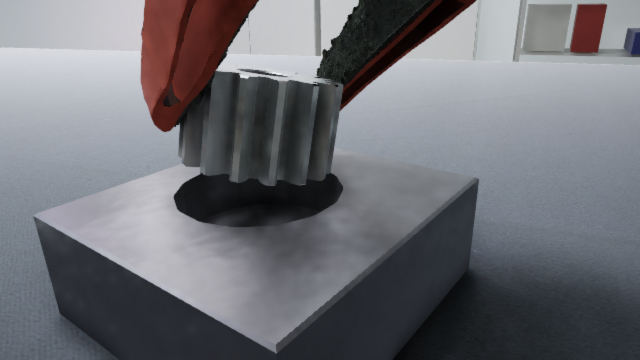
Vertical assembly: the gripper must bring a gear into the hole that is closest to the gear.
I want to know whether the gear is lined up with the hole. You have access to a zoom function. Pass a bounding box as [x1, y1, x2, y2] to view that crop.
[50, 0, 400, 350]
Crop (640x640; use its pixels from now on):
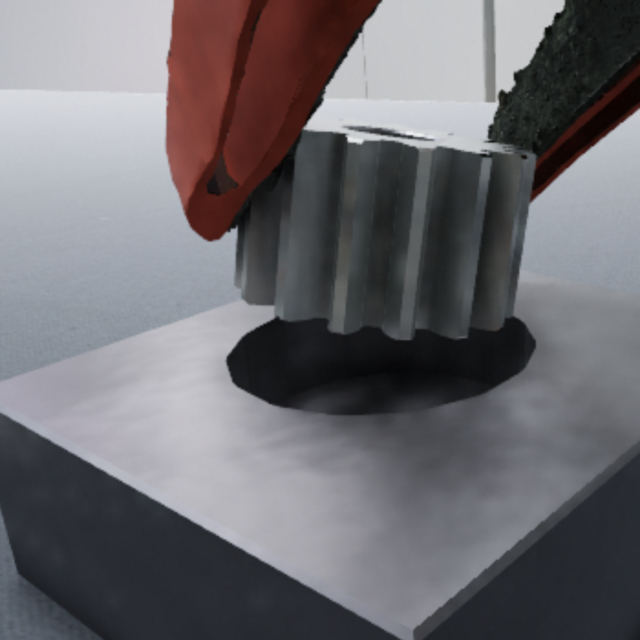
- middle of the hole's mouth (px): [383, 344]
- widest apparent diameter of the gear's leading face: 278 px
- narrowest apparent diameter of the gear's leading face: 70 px
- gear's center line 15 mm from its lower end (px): [386, 202]
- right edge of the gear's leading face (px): [510, 311]
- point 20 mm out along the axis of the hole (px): [374, 216]
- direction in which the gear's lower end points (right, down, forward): [-0.14, 0.95, 0.27]
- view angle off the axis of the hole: 67°
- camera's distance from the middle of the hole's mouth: 13.1 cm
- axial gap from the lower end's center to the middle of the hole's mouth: 5.9 mm
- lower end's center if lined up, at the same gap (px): [381, 308]
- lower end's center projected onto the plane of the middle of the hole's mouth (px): [379, 333]
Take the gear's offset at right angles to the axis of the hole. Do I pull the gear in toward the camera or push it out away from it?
Pull it in toward the camera, 4.9 mm.
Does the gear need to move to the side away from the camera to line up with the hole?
No
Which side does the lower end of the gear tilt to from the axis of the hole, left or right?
left
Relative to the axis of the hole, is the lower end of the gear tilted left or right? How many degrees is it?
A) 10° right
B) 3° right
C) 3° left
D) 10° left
D
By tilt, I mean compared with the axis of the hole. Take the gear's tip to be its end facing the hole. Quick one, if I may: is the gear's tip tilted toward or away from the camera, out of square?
Toward
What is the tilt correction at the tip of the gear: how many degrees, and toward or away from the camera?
5° away from the camera
